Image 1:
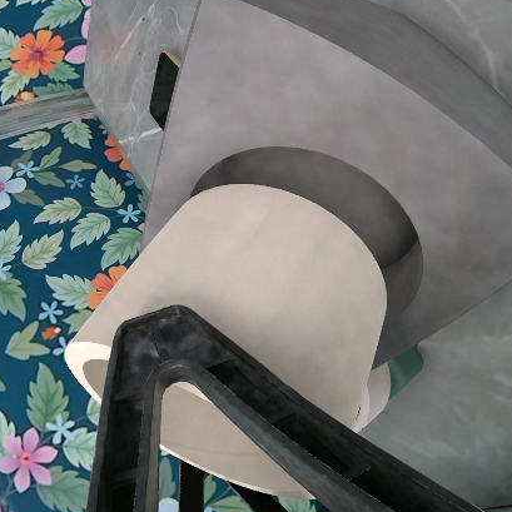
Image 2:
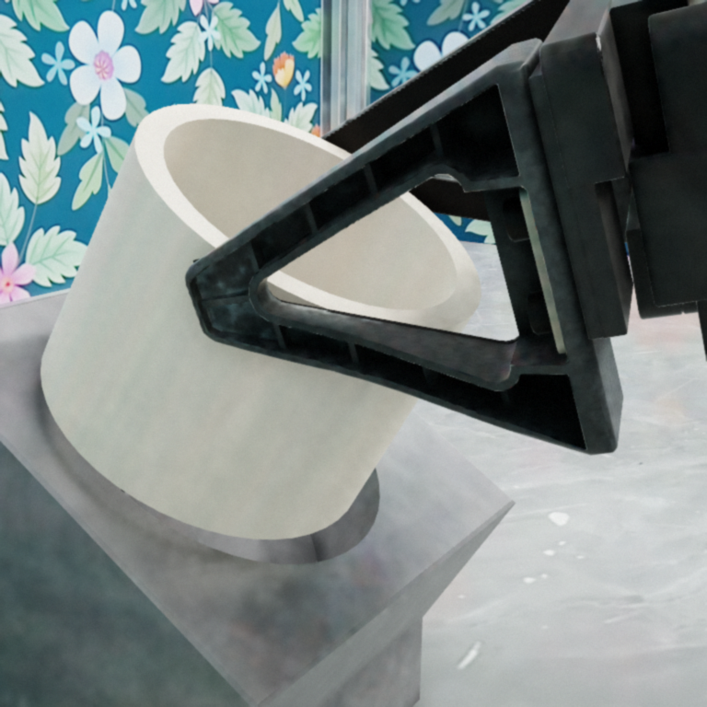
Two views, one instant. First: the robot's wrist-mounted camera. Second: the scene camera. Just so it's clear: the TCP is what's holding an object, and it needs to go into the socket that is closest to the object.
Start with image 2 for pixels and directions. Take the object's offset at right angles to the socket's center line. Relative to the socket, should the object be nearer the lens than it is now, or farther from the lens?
Farther
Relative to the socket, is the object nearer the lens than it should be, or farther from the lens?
Nearer
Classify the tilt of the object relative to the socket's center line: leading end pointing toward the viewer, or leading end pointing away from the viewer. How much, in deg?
Toward, 1°
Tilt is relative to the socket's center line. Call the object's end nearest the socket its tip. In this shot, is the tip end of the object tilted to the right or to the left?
It's tilted to the right.
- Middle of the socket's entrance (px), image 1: (297,258)
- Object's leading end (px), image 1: (270,285)
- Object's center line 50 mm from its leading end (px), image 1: (203,410)
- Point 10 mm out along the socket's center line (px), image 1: (288,279)
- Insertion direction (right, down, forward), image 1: [0.39, -0.74, 0.55]
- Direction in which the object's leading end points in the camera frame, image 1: [0.43, -0.72, 0.55]
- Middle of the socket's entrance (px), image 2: (231,430)
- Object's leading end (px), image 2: (208,412)
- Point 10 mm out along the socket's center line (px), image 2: (249,401)
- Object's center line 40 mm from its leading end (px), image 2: (279,277)
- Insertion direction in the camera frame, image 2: [-0.48, 0.73, 0.49]
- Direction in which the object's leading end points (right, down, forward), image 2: [-0.45, 0.76, 0.47]
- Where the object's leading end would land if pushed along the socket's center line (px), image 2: (195,433)
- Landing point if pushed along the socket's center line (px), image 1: (277,270)
